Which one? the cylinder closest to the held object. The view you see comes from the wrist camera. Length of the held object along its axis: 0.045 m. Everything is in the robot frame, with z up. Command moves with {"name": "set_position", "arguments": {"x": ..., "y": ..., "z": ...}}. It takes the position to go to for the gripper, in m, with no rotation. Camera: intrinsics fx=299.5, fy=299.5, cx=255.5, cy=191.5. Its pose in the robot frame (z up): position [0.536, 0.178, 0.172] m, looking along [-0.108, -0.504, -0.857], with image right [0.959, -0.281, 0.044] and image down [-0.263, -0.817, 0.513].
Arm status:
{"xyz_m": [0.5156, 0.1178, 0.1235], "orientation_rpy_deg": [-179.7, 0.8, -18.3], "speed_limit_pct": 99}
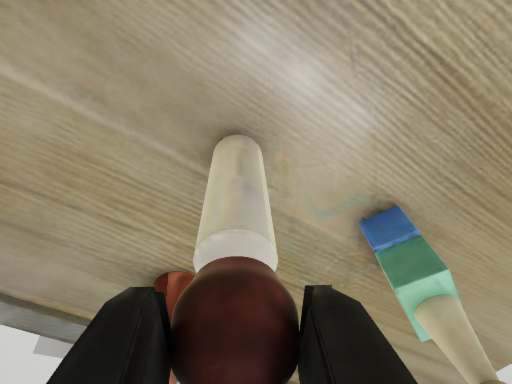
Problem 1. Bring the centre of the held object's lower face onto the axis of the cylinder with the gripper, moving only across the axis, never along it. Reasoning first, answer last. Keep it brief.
Now at [0.5156, 0.1178, 0.1235]
Move by [-0.0024, -0.0062, 0.0000]
x: 0.5156 - 0.0024 = 0.5132
y: 0.1178 - 0.0062 = 0.1116
z: 0.1235 + 0.0000 = 0.1235
Final answer: {"name": "set_position", "arguments": {"x": 0.5132, "y": 0.1116, "z": 0.1235}}

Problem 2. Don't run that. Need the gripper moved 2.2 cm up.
{"name": "set_position", "arguments": {"x": 0.5156, "y": 0.1178, "z": 0.1455}}
